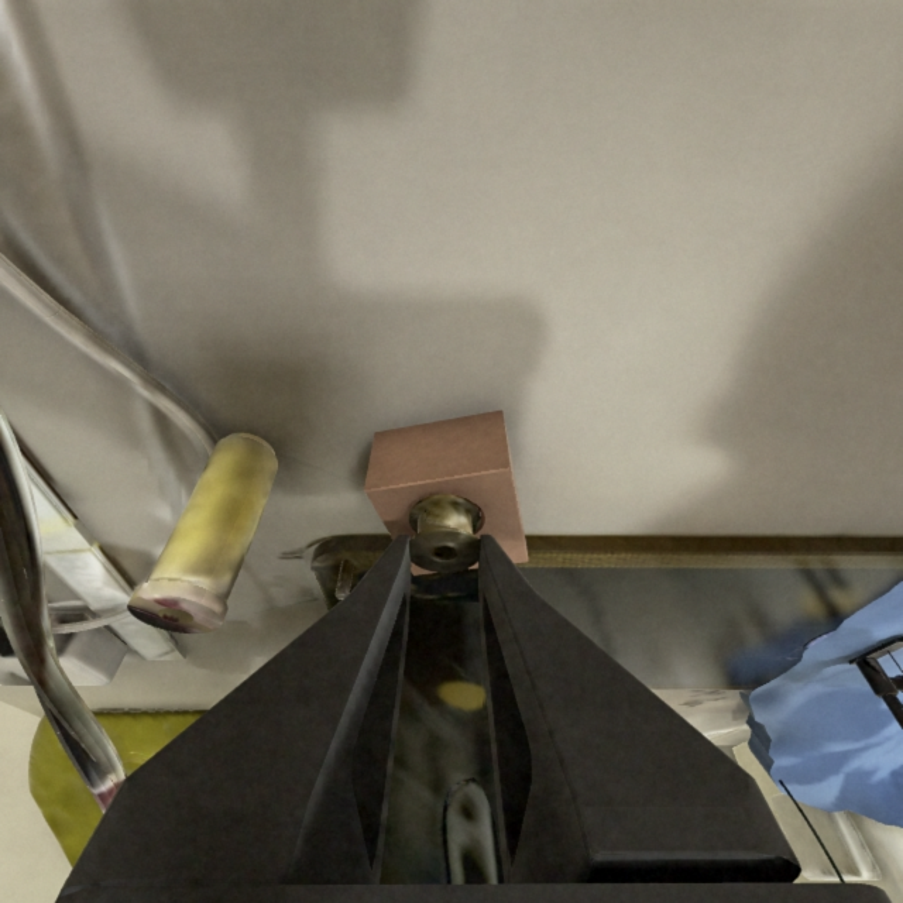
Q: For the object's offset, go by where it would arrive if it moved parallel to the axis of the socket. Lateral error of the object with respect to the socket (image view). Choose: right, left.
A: Left
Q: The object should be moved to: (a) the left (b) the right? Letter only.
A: b
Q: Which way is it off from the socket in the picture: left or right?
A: Left
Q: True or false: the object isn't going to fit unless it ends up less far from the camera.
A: False
